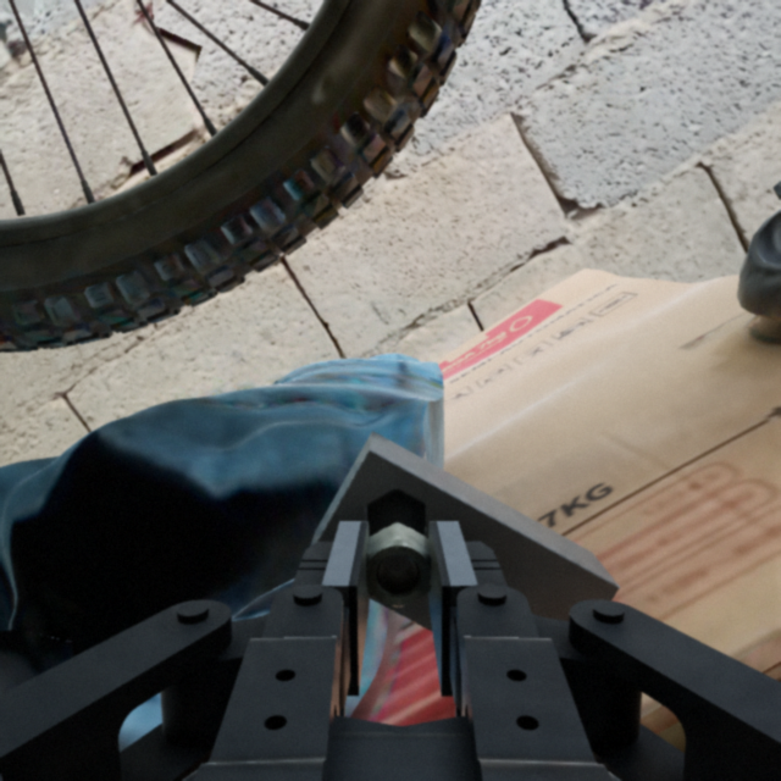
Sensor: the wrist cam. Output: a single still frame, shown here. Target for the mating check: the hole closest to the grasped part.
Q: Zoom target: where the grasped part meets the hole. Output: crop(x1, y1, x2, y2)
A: crop(320, 410, 500, 590)
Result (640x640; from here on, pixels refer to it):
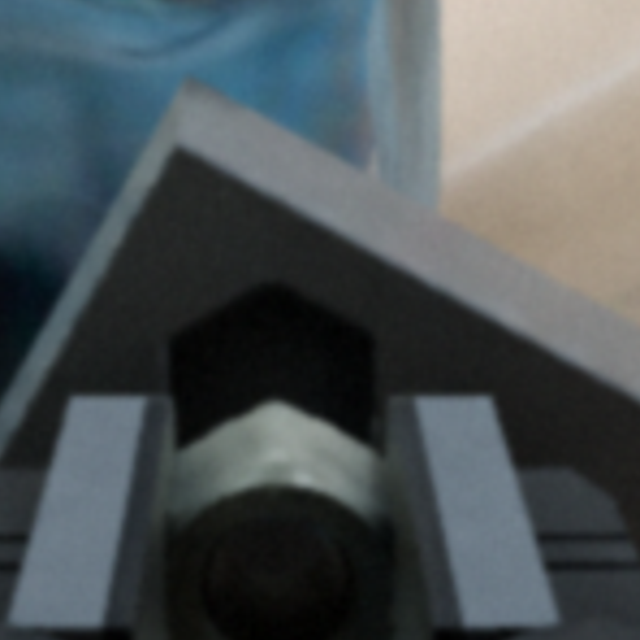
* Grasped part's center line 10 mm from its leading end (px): (277, 584)
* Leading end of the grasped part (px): (276, 513)
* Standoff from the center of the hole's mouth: 28.5 mm
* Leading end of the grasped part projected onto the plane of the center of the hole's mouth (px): (273, 376)
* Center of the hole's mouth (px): (270, 399)

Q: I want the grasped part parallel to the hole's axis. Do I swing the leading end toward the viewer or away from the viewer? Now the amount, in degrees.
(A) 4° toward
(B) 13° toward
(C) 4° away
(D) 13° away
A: C
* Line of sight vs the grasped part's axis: 26°

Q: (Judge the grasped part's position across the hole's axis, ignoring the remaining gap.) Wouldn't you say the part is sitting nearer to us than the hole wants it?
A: Yes

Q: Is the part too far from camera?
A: No
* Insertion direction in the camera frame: [0.00, -0.13, 0.99]
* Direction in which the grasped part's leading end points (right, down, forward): [0.00, -0.20, 0.98]
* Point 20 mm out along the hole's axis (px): (272, 493)
